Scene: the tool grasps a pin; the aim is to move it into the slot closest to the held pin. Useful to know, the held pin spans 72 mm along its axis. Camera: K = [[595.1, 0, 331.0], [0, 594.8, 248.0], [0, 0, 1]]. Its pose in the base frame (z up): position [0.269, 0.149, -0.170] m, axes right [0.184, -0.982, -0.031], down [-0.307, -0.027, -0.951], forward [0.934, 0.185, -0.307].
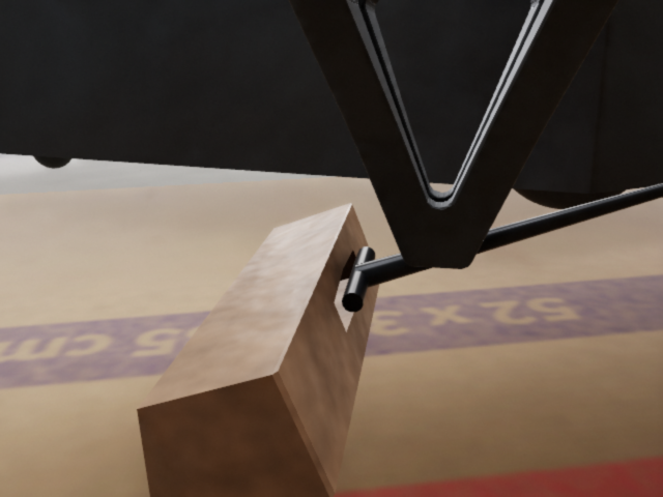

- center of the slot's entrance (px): (350,287)
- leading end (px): (350,279)
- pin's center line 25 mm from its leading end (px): (451,250)
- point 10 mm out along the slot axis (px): (389,275)
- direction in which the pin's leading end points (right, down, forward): [-0.92, 0.28, 0.27]
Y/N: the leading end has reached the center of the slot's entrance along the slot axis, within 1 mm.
yes
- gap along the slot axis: 0.4 mm
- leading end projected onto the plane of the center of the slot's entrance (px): (349,279)
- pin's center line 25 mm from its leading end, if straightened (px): (451,249)
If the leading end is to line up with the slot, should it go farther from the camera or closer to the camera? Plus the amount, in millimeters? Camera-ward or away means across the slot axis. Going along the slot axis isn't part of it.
1.1 mm closer
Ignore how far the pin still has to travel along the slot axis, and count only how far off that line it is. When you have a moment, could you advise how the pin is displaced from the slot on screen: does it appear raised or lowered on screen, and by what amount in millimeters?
Raised, 1.7 mm
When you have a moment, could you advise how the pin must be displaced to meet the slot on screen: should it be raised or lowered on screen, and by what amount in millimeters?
Lowered, 1.7 mm
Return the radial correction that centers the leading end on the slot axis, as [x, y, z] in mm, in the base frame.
[-1.6, -0.4, -1.2]
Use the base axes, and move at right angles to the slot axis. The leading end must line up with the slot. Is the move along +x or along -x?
-x
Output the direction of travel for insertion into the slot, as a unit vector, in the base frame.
[0.00, 0.95, -0.33]
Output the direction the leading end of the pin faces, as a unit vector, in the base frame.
[0.00, 0.95, -0.32]
